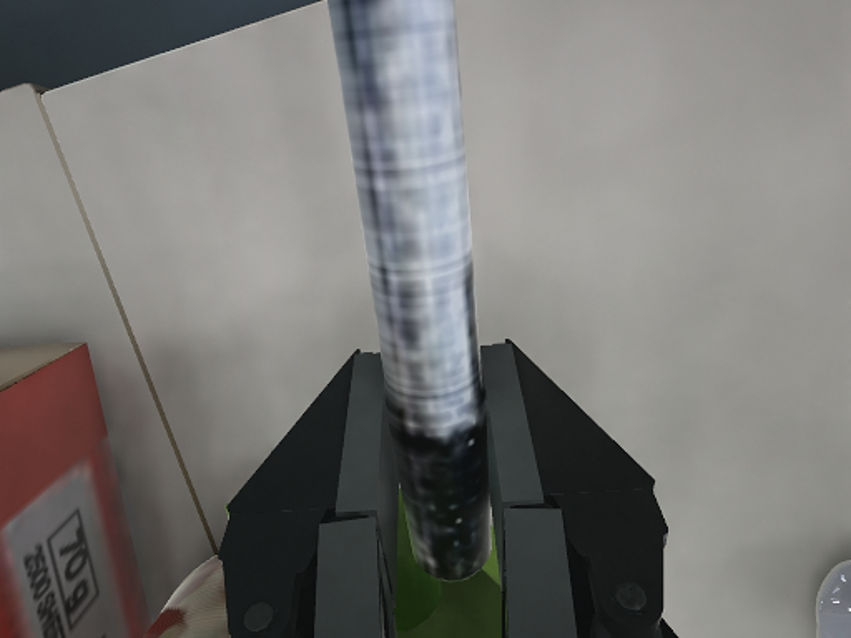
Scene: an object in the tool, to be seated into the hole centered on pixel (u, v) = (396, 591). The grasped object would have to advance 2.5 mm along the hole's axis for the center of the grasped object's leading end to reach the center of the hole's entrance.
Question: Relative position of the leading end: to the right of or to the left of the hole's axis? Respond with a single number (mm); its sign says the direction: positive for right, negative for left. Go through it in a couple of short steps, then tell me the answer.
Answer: Leading end at (453, 556), hole at (396, 591)
Gap along the axis ≈ 2.5 mm
Pushed straight in, it lands at (454, 564)
Its miss has a component of 60.8 px right
Scale that way ≈ 4.69 px/mm
Offset = 60.8 / 4.69 = 13.0 mm
So: +13.0
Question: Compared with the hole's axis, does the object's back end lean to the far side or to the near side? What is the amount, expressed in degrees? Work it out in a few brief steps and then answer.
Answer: If it were straight, the object would be seen about 41° from end-on
It's seen about 43° from end-on
Its back end leans 43 - 41 = 2° to the far side, so its leading end points to the near side
So: 2° to the far side
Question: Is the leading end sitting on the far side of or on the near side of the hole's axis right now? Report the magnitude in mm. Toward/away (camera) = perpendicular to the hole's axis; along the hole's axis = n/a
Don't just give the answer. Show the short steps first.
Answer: Leading end at (453, 556), hole at (396, 591)
Gap along the axis ≈ 2.5 mm
Pushed straight in, it lands at (454, 564)
Its miss has a component of 15.7 px to the far side
Scale that way ≈ 3.9 px/mm
Offset = 15.7 / 3.9 = 4.0 mm
So: 4.0 mm to the far side
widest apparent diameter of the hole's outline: 91 px
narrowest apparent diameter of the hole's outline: 75 px
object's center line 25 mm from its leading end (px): (442, 465)
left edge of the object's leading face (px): (418, 562)
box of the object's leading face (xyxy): [418, 530, 488, 585]
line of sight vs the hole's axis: 39°
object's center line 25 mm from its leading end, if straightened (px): (442, 467)
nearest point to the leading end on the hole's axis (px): (395, 583)
